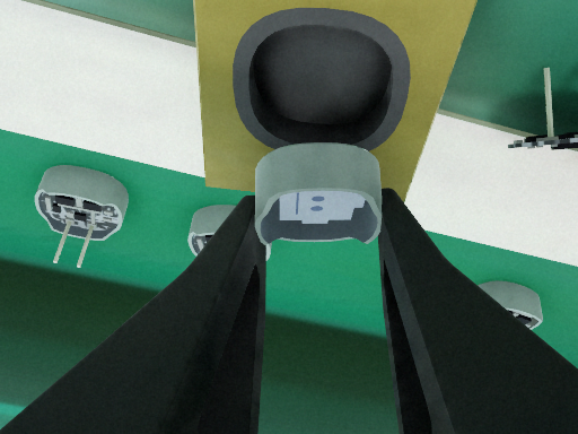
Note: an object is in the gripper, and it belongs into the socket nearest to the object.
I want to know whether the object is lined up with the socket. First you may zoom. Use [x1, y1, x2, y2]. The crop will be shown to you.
[170, 0, 470, 300]
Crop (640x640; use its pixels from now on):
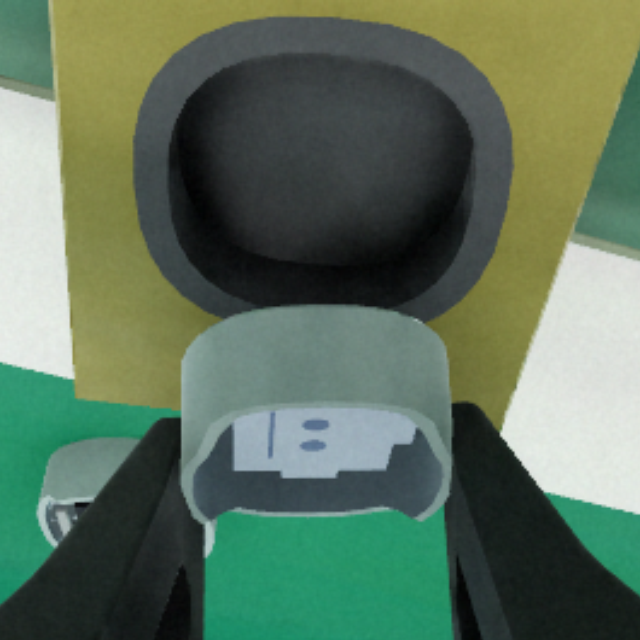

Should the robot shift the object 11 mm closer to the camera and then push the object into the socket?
Not yet. Swing the object's back end 6.0 degrees left and 14.1 degrees closer to the camera, pivoting on its leading end. Then make that move, and push it straight in.

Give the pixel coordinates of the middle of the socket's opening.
[319, 197]

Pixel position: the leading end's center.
[312, 374]

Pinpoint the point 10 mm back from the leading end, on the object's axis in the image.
[315, 470]

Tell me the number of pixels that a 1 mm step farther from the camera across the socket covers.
7.9

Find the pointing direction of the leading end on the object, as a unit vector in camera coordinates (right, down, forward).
[-0.01, -0.93, 0.37]

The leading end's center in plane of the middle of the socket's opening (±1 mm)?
no

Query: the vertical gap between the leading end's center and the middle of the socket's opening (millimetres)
12

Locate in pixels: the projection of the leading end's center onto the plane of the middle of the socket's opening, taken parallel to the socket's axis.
[320, 280]

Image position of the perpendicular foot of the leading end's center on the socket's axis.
[310, 292]
